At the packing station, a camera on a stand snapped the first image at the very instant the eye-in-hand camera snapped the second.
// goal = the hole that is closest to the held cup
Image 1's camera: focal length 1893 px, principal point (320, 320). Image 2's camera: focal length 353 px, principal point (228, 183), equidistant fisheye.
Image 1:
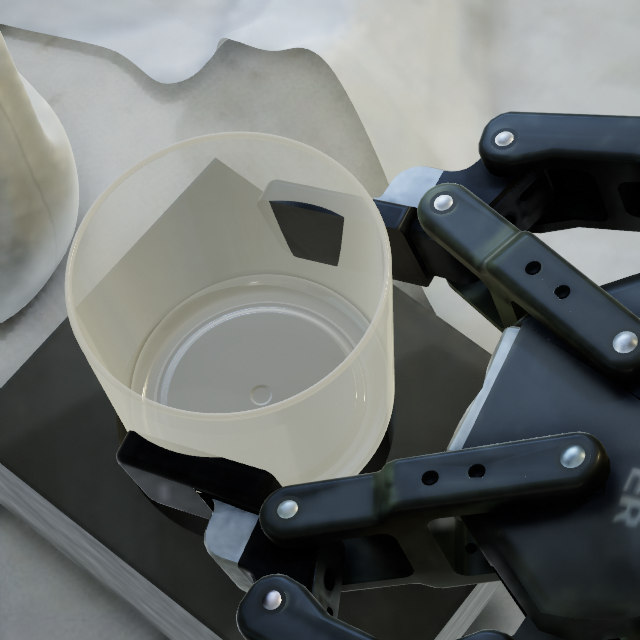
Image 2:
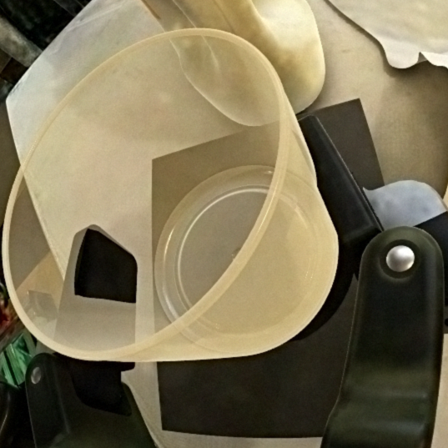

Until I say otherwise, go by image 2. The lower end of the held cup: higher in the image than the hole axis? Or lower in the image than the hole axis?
lower
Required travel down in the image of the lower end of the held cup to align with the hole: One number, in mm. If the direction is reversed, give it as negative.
-3.3
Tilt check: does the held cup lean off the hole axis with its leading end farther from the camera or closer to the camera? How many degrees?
closer, 4 degrees
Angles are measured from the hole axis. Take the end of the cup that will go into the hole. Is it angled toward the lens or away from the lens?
Toward the lens
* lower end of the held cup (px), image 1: (262, 398)
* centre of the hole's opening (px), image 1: (256, 411)
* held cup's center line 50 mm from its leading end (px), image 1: (233, 292)
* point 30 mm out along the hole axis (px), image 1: (252, 361)
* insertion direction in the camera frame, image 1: [-0.01, 0.40, 0.91]
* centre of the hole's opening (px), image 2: (261, 254)
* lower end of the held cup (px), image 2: (241, 257)
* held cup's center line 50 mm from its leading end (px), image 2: (138, 187)
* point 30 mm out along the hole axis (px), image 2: (224, 237)
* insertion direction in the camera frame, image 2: [0.41, 0.33, 0.85]
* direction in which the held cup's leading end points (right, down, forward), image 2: [0.43, 0.43, 0.79]
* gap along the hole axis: 15.6 mm
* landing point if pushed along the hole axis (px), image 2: (258, 263)
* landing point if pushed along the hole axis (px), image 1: (263, 422)
